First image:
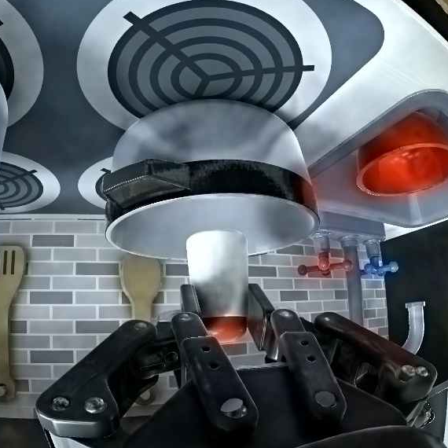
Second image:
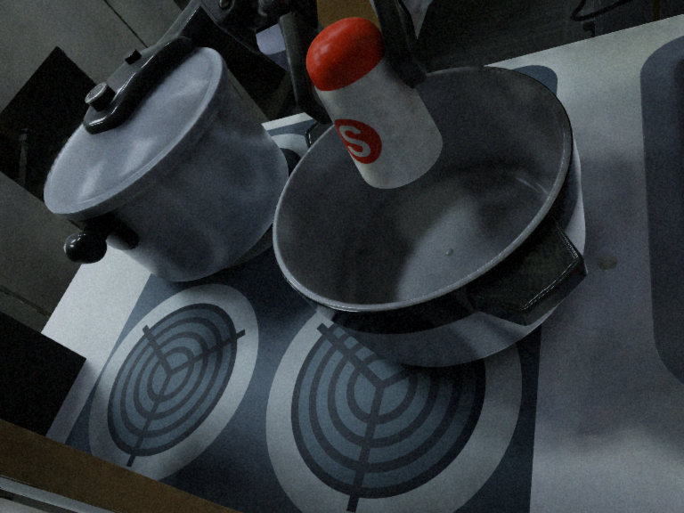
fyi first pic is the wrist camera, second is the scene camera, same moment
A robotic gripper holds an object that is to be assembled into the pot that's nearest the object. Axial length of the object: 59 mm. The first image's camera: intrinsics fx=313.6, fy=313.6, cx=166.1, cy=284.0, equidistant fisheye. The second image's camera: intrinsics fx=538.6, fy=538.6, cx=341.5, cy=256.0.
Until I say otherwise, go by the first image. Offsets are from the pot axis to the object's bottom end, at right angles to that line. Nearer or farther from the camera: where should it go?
farther

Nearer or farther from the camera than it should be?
nearer

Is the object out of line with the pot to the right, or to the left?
right

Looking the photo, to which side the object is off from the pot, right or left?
Right

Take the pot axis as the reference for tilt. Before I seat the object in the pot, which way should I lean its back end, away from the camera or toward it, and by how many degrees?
Away from the camera, by 4 degrees.

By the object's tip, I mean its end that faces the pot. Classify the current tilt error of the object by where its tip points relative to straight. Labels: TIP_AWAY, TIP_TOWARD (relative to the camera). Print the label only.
TIP_AWAY
